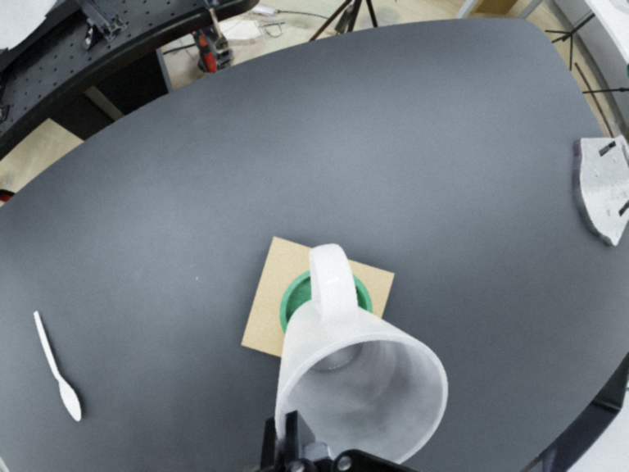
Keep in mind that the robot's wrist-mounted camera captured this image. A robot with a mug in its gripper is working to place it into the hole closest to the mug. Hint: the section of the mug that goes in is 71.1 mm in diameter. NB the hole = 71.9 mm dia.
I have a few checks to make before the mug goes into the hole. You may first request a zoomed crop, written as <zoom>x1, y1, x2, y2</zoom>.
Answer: <zoom>230, 222, 480, 472</zoom>
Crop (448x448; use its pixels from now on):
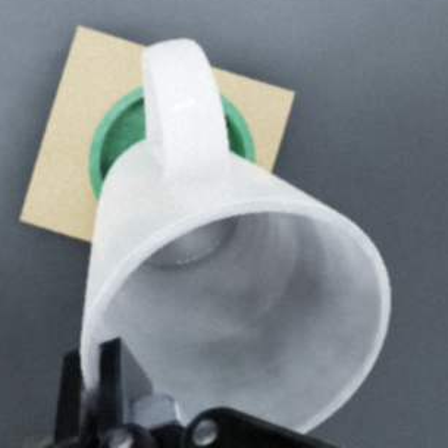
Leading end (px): (172, 201)
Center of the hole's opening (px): (173, 163)
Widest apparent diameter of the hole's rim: 148 px
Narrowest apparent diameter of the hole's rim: 142 px
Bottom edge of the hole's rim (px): (173, 234)
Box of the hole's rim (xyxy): [99, 90, 245, 234]
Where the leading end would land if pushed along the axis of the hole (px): (171, 199)
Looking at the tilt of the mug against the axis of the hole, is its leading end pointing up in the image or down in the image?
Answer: Up
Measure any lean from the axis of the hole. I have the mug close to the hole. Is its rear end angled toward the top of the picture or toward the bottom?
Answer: Bottom
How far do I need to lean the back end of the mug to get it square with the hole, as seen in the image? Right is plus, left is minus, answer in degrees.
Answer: -2°
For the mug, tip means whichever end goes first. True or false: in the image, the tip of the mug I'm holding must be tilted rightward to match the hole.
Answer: True
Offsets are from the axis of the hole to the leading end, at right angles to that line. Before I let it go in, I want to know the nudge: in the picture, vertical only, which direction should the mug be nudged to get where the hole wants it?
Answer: Up
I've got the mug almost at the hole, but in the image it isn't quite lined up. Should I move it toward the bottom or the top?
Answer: top
